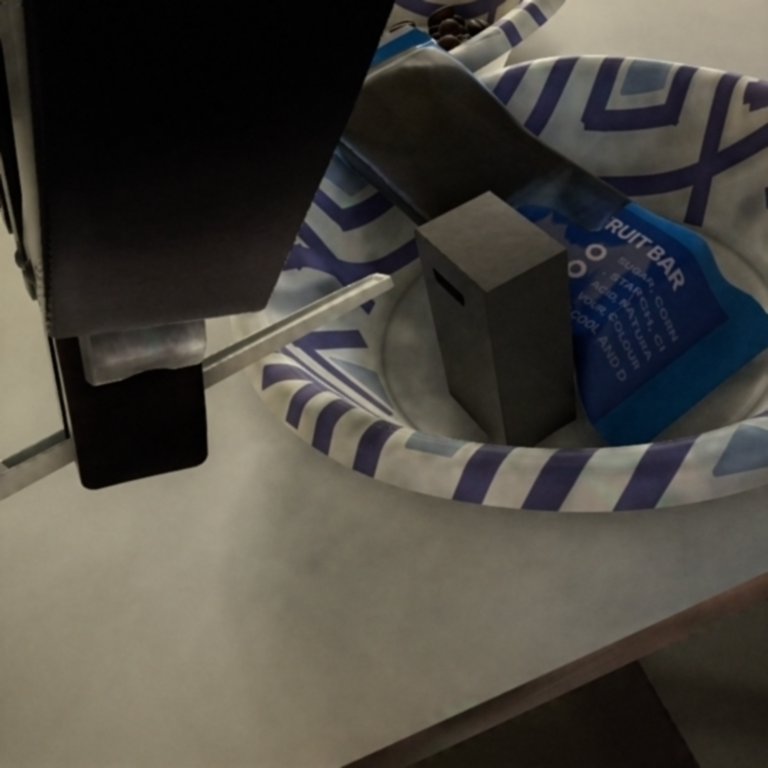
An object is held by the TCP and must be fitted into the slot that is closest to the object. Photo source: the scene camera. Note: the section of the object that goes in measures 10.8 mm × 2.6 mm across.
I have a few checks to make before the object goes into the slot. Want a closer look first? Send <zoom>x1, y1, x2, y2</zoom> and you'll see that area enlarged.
<zoom>240, 100, 580, 440</zoom>
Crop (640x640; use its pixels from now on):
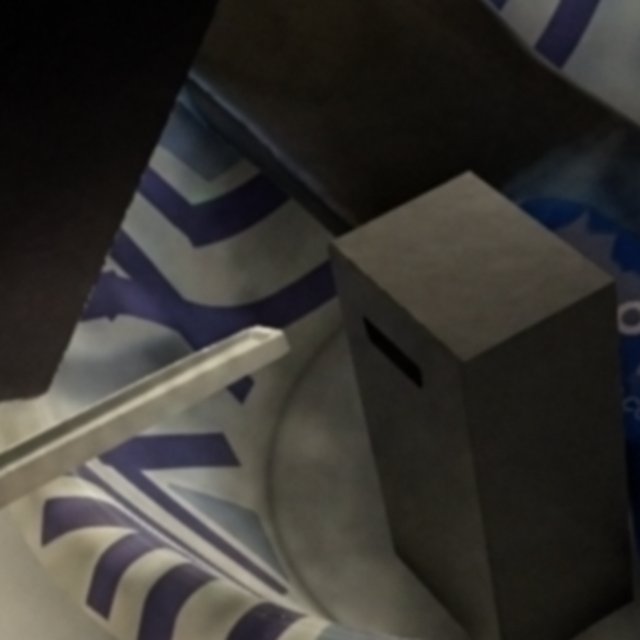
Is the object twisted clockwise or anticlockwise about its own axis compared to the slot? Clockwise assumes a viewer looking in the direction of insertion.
anticlockwise
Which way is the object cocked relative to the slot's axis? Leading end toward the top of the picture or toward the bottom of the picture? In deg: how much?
up, 1 degree
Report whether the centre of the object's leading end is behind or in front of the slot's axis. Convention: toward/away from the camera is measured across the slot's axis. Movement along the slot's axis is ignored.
in front
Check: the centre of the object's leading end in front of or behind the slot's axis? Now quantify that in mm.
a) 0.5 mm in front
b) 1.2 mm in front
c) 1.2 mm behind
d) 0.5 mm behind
b
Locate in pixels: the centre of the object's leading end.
(274, 337)
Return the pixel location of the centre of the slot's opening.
(393, 353)
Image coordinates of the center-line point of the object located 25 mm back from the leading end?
(56, 454)
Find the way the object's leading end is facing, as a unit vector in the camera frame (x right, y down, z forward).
[0.85, -0.48, 0.20]
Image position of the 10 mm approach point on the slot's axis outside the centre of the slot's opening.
(310, 397)
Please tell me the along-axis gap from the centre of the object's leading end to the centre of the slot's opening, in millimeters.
10.9 mm
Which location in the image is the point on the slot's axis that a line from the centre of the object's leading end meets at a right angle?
(303, 400)
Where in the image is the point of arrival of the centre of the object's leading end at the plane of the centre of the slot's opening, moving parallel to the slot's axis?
(364, 289)
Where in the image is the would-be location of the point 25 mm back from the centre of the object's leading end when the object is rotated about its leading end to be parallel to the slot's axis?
(54, 451)
